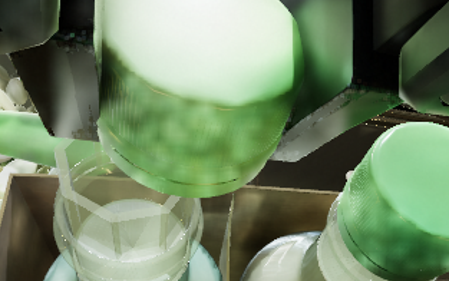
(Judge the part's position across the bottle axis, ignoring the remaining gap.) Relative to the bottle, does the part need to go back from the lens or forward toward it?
Forward toward the lens, 2.6 mm.

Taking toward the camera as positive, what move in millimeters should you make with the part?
2.6 mm

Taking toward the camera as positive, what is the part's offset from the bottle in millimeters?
-2.6 mm

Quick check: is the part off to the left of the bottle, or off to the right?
It's off to the right.

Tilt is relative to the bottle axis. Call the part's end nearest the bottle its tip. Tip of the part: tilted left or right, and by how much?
Left by 4°

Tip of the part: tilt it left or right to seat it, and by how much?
Right by 4°

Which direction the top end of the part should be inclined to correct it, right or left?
It should be inclined to the left.
